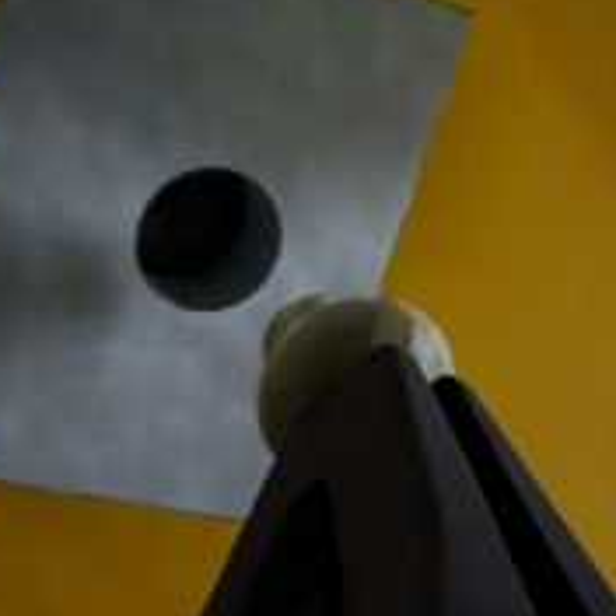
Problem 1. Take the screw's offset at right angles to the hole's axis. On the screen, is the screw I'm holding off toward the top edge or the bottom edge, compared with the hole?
bottom
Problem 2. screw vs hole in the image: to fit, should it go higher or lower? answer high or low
high
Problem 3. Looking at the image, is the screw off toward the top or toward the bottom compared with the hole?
It's off toward the bottom of the image.
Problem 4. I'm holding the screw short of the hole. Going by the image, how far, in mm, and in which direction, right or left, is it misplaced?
5 mm, right
